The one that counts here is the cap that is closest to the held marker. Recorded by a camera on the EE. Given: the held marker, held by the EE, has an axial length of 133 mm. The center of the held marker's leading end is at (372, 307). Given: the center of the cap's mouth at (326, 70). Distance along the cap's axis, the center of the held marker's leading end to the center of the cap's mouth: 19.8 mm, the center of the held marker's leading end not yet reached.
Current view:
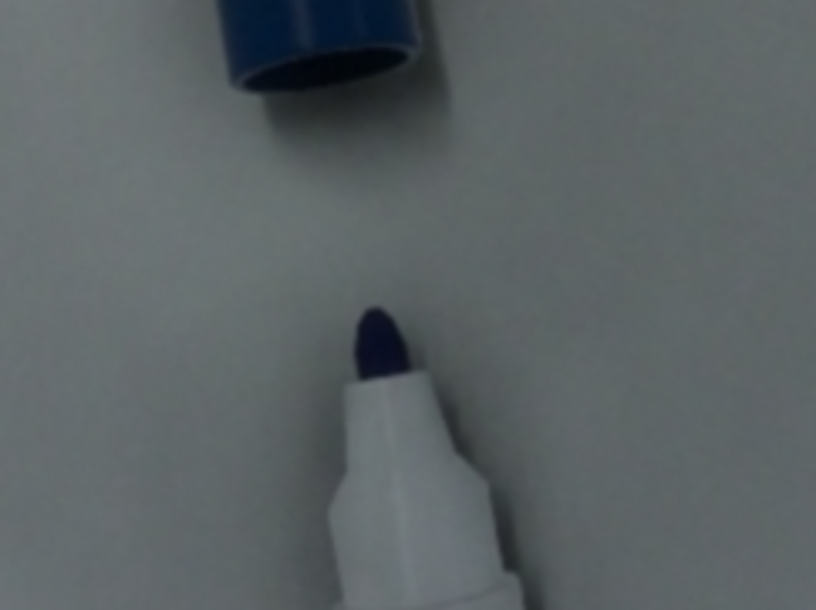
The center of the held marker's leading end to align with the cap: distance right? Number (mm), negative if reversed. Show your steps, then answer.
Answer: Leading end at (372, 307), cap at (326, 70)
Gap along the axis ≈ 19.8 mm
Pushed straight in, it lands at (330, 74)
Its miss has a component of 3.4 px right
Scale that way ≈ 12.03 px/mm
Offset = 3.4 / 12.03 = 0.3 mm
Answer: -0.3
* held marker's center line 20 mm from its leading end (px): (416, 544)
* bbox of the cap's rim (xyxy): [244, 47, 408, 91]
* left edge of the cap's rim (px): (243, 86)
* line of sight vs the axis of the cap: 79 degrees
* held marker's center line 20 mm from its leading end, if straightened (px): (414, 539)
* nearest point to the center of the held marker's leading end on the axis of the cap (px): (369, 308)
